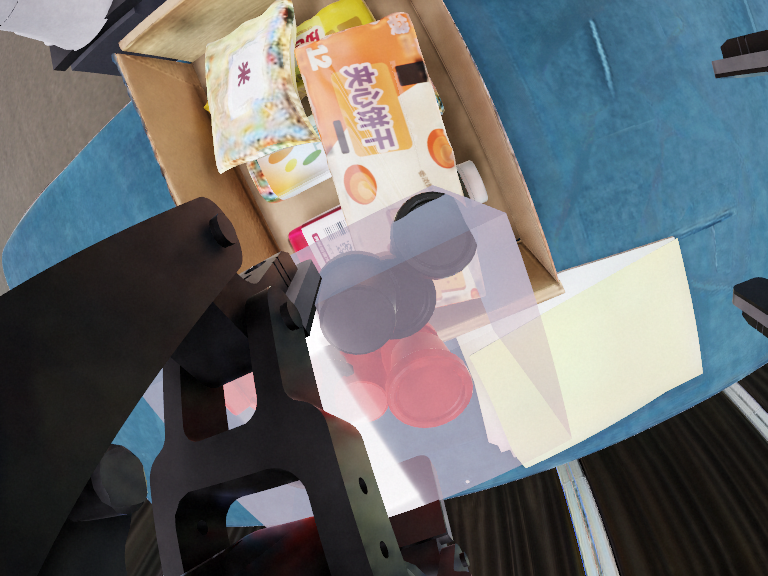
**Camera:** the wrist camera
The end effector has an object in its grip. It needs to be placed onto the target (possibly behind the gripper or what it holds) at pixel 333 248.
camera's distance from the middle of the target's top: 34.2 cm
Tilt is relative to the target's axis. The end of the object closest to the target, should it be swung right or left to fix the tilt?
It should be swung right.
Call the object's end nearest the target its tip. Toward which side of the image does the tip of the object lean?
Left
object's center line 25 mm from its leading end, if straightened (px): (352, 336)
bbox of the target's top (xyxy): [290, 207, 370, 284]
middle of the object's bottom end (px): (362, 312)
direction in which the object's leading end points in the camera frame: [-0.07, -0.33, 0.94]
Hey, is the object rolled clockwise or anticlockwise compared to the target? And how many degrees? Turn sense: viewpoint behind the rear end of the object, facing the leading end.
0.7° anticlockwise
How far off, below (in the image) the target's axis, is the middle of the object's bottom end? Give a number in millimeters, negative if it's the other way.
-12
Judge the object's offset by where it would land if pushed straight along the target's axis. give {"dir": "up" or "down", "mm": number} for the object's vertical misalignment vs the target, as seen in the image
{"dir": "up", "mm": 12}
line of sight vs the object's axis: 23.0°
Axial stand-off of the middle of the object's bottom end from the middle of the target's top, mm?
Unclear at this size: probably 144 to 179 mm. A closer look would help.
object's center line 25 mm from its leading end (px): (363, 336)
